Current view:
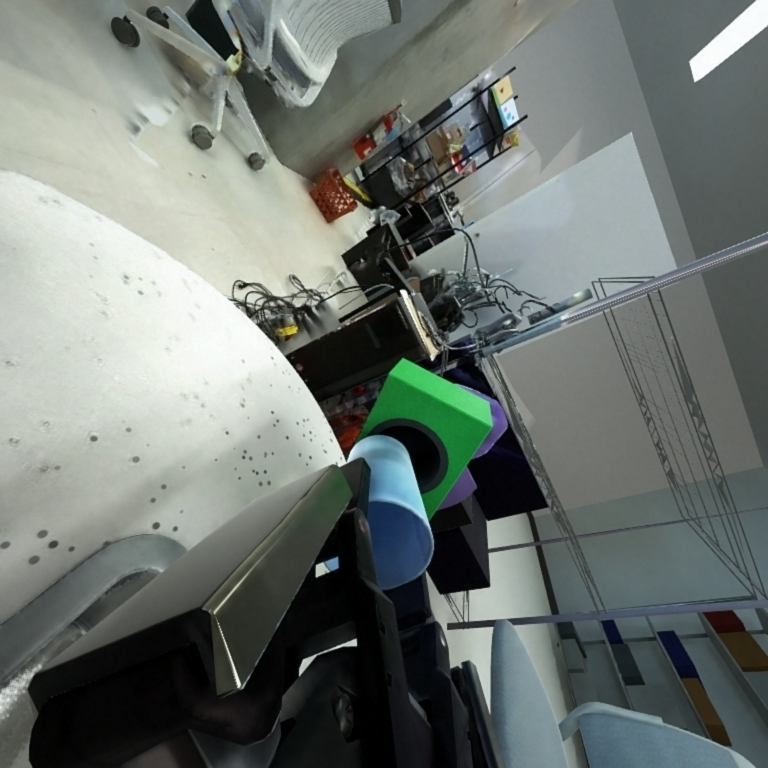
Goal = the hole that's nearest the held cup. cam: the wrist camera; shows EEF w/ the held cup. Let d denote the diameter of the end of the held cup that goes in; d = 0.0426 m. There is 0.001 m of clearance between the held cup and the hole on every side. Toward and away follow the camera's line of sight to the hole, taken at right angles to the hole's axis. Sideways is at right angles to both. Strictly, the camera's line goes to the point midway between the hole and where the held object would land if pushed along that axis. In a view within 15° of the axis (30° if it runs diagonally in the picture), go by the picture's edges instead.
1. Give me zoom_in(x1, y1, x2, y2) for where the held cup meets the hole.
zoom_in(280, 390, 510, 620)
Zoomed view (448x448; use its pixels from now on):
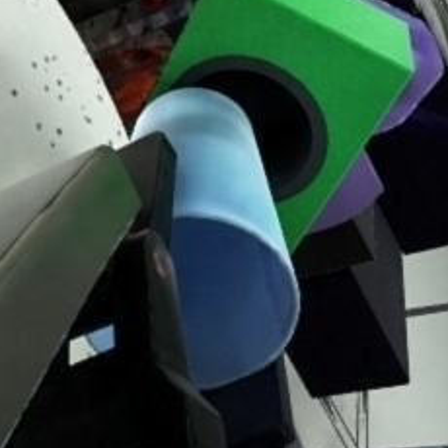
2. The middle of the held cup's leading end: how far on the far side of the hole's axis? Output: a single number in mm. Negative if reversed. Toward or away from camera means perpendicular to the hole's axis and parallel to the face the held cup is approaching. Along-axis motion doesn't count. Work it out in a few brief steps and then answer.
Leading end at (193, 140), hole at (242, 133)
Gap along the axis ≈ 5.4 mm
Pushed straight in, it lands at (198, 131)
Its miss has a component of 17.8 px farther from the camera
Scale that way ≈ 2.62 px/mm
Offset = 17.8 / 2.62 = 6.8 mm
=> 6.8
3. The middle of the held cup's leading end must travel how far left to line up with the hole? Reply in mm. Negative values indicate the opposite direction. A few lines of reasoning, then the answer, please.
Leading end at (193, 140), hole at (242, 133)
Gap along the axis ≈ 5.4 mm
Pushed straight in, it lands at (198, 131)
Its miss has a component of 40.6 px left
Scale that way ≈ 3.12 px/mm
Offset = 40.6 / 3.12 = 13.0 mm
=> -13.0
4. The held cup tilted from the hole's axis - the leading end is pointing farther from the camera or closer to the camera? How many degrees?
6° farther
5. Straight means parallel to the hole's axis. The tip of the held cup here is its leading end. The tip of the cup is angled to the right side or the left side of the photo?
It is angled to the left side.
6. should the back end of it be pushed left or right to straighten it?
left
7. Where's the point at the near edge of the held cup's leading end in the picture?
(214, 89)
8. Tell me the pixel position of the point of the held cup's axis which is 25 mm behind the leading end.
(191, 188)
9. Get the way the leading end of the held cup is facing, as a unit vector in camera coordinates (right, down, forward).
[0.01, -0.30, 0.95]
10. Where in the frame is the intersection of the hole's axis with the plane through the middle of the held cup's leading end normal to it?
(238, 141)
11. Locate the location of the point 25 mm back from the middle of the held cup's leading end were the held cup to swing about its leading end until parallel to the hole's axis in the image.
(169, 187)
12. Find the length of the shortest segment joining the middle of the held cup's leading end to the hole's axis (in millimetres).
14.7
